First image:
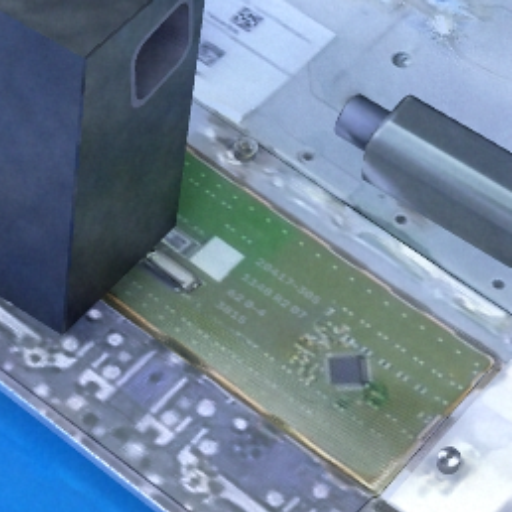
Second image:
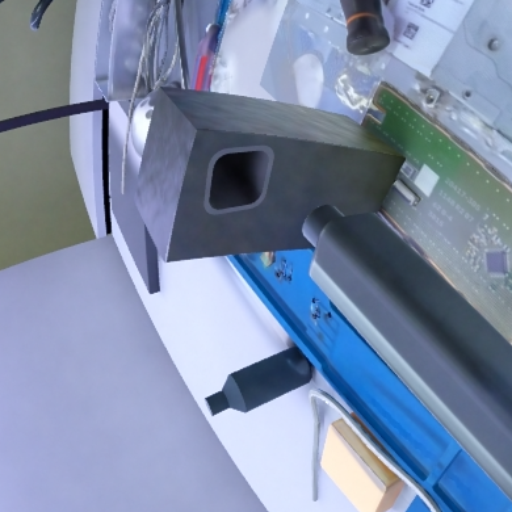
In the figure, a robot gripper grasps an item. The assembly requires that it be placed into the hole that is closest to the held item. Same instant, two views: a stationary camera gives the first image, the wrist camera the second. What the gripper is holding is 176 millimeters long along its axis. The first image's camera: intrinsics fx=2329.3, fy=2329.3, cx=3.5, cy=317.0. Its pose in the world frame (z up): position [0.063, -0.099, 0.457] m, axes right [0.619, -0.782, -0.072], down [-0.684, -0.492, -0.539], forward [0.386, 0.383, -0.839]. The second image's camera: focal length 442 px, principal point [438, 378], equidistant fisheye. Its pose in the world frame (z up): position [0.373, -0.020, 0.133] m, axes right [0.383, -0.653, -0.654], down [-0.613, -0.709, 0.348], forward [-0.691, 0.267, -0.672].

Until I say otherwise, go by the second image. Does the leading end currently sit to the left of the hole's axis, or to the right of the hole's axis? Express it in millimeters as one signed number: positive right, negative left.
8.0
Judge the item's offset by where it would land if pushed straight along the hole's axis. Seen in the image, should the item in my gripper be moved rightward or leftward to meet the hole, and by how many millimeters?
Leftward, 8.0 mm
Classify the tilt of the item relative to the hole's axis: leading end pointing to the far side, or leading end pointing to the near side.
near side
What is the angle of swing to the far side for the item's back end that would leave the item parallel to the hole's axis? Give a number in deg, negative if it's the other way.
-2
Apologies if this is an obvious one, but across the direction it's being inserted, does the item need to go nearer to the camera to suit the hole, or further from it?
further
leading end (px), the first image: [347, 113]
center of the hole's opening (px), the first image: [162, 51]
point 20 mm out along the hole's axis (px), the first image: [240, 95]
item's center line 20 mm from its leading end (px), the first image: [429, 162]
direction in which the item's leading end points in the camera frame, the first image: [-0.77, -0.52, 0.37]
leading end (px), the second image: [319, 221]
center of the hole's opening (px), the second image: [238, 180]
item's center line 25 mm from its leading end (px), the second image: [385, 289]
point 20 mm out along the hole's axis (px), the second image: [268, 213]
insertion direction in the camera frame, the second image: [-0.65, -0.71, 0.27]
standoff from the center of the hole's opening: 39.7 mm
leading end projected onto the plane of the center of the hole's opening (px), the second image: [249, 150]
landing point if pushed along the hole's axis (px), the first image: [189, 27]
